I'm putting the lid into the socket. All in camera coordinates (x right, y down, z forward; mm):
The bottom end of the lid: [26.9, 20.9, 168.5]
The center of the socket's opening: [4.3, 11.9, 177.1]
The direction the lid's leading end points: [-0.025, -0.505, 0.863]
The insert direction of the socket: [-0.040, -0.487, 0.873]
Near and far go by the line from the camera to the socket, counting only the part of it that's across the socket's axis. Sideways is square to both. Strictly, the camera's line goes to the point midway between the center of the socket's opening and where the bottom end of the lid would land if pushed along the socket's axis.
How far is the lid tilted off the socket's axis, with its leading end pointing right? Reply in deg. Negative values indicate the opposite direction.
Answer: 1
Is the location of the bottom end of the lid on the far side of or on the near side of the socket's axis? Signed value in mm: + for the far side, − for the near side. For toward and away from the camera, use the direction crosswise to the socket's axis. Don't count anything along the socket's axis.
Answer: 8.2
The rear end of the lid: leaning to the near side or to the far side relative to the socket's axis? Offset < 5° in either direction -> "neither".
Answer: neither
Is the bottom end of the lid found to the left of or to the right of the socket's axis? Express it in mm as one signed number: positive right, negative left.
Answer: 20.9
